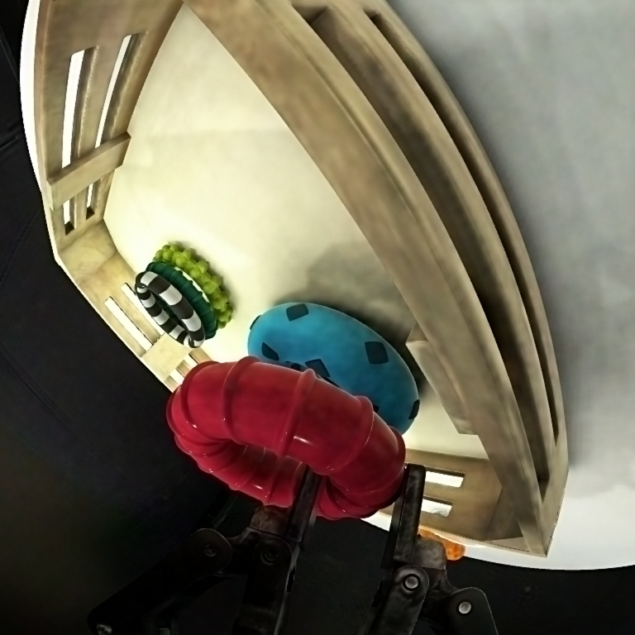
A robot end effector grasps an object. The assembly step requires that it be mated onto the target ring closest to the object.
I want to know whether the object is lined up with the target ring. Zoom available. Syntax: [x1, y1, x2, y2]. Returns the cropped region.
[160, 200, 490, 530]
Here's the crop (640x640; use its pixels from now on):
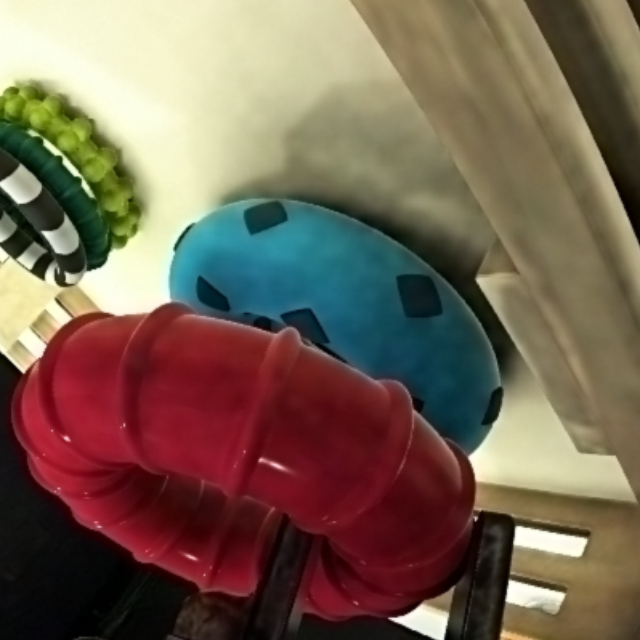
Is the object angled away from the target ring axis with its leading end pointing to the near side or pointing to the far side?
Far side
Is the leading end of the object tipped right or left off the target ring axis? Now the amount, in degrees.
12 degrees left
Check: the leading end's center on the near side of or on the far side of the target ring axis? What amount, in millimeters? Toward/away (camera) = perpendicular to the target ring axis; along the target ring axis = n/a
23.9 mm to the near side
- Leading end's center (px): [258, 436]
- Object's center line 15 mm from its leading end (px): [234, 496]
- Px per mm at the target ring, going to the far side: 1.3
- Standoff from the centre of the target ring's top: 21.5 mm
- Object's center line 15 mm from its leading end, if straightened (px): [218, 492]
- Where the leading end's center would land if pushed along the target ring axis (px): [310, 360]
